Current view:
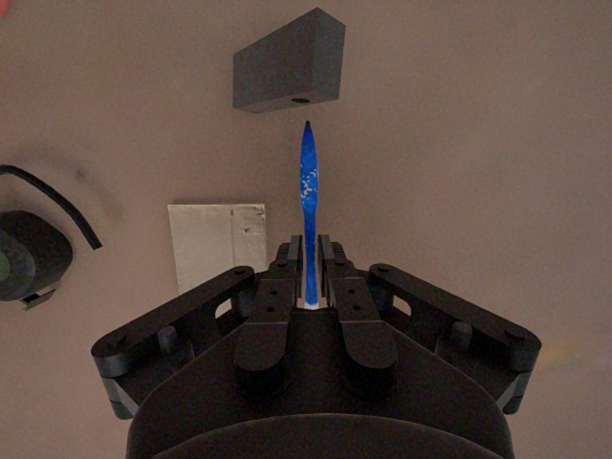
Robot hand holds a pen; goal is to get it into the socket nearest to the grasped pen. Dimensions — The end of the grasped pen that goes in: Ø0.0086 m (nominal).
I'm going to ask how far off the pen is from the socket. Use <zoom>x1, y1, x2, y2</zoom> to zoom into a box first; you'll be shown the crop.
<zoom>240, 90, 350, 200</zoom>
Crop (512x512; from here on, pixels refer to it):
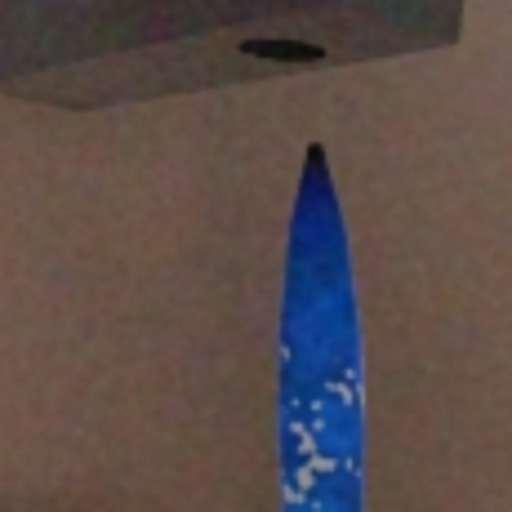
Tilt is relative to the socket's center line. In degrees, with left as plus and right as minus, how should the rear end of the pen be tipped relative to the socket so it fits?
+5°
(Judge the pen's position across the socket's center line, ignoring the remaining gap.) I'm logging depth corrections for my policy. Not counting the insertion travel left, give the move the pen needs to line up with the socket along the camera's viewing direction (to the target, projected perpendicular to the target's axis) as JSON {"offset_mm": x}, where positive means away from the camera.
{"offset_mm": -6}
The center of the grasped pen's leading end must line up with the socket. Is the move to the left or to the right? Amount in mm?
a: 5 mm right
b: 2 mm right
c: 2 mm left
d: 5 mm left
d
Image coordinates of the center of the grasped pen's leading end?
[315, 142]
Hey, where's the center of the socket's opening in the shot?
[281, 50]
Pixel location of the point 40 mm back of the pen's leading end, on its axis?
[321, 479]
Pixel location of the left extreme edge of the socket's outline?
[236, 46]
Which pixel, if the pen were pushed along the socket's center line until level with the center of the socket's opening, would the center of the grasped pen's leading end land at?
[320, 65]
